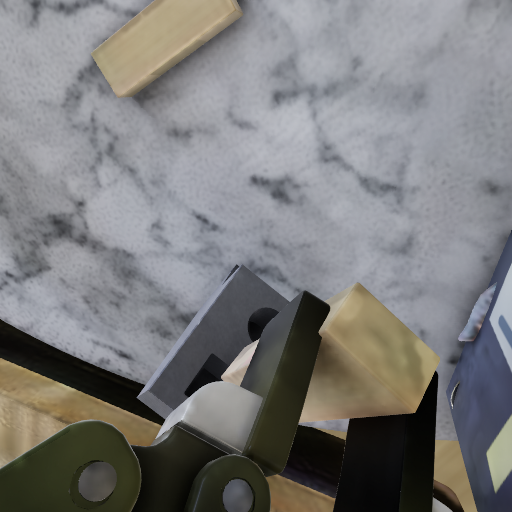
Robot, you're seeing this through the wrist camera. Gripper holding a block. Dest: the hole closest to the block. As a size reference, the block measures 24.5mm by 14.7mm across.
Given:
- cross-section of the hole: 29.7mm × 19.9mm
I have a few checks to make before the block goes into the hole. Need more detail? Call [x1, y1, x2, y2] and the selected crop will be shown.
[110, 212, 410, 512]
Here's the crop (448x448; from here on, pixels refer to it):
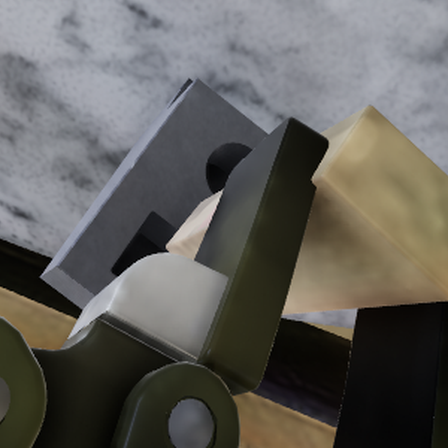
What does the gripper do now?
Turn the block 5° anticlockwise, as seen from its tail end. Move the block 3 mm nearer to the camera. Then slide it straight in.
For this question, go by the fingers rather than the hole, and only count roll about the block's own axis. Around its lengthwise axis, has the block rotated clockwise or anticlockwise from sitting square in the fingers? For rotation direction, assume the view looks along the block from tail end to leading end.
clockwise
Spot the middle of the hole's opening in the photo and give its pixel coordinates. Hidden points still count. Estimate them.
x=174, y=272
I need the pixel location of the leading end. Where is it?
x=220, y=258
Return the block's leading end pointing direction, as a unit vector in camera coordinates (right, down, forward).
[-0.35, 0.37, 0.86]
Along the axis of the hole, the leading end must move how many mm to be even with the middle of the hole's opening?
27 mm
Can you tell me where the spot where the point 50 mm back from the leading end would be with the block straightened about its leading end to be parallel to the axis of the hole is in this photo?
x=329, y=225
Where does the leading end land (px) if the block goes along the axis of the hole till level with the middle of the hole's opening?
x=184, y=269
